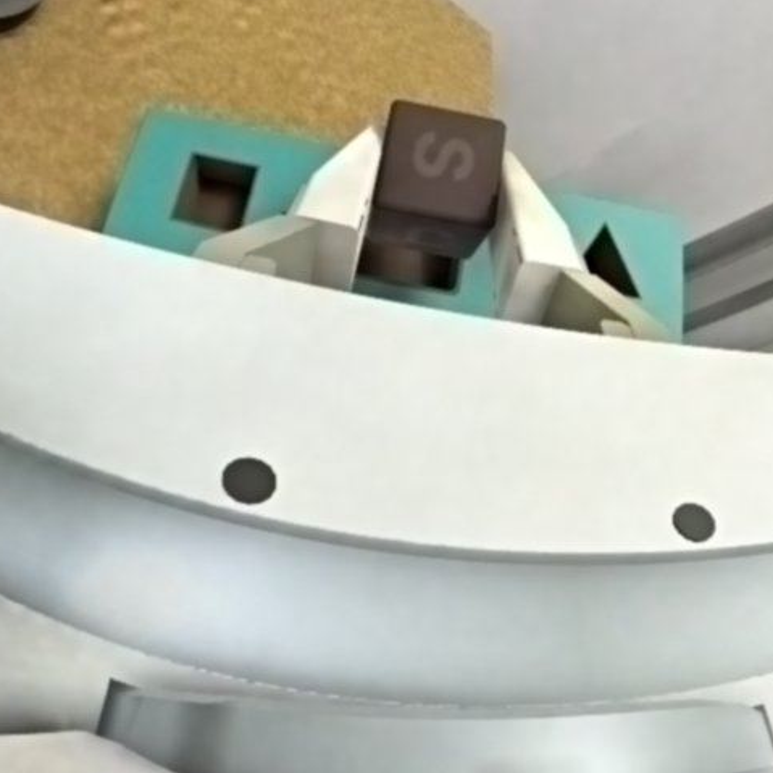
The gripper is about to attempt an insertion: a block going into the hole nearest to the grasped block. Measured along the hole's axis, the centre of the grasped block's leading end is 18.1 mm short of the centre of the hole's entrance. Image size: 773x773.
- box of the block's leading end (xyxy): [365, 148, 482, 262]
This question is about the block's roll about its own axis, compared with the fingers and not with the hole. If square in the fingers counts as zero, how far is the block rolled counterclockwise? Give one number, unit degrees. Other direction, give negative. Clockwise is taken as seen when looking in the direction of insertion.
1
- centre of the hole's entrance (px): (412, 233)
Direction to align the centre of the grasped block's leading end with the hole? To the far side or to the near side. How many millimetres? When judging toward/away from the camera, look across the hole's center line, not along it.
near side, 4 mm
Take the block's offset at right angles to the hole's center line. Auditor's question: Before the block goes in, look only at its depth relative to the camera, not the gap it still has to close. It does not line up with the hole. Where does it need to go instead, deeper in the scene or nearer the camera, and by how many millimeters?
Nearer the camera, 4 mm
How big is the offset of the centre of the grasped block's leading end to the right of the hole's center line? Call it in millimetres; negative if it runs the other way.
1
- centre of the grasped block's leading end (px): (426, 203)
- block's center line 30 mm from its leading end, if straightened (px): (442, 161)
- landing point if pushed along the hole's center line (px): (418, 223)
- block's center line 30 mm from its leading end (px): (442, 162)
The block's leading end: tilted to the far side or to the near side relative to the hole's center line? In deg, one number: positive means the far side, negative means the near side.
1
